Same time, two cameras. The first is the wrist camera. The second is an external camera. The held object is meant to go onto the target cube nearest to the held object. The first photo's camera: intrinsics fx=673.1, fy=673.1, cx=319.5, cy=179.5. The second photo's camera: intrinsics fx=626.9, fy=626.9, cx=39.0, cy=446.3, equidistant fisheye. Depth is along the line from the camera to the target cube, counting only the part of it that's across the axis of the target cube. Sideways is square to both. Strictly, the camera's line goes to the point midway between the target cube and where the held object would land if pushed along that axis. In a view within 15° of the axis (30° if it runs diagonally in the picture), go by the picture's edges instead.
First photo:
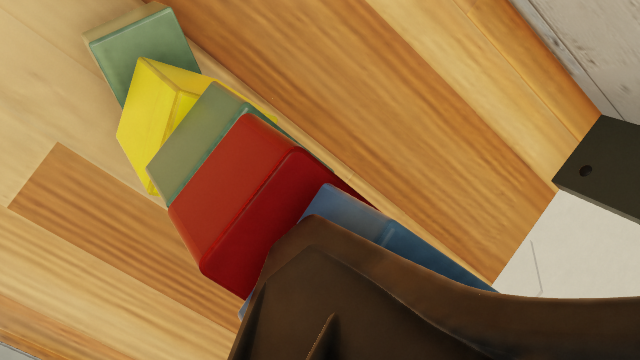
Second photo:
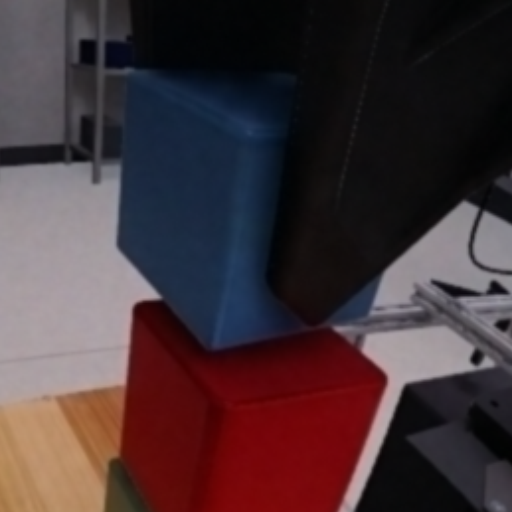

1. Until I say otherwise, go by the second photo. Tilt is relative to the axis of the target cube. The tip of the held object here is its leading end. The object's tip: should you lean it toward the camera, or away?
toward
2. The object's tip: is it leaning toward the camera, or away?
away
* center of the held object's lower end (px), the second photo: (240, 281)
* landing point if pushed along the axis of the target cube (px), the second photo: (236, 308)
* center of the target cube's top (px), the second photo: (259, 335)
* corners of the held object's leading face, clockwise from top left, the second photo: (113, 249), (262, 229), (370, 322), (207, 356)
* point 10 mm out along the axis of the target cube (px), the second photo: (271, 271)
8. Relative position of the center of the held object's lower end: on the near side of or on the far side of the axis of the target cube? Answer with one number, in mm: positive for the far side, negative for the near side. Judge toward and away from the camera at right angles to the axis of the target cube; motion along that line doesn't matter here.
7.7
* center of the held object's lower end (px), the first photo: (338, 283)
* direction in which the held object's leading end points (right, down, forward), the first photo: [-0.33, -0.19, 0.92]
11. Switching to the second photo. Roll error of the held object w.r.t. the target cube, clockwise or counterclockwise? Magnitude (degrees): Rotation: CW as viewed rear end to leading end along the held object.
4 degrees counterclockwise
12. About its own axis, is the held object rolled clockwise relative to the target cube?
no
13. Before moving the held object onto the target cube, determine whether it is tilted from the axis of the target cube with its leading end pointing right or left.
left
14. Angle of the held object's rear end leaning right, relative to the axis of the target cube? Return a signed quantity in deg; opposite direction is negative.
2
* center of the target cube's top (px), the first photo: (302, 246)
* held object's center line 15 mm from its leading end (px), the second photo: (258, 191)
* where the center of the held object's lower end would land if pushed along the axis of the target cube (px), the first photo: (329, 273)
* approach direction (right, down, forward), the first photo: [-0.40, -0.30, 0.87]
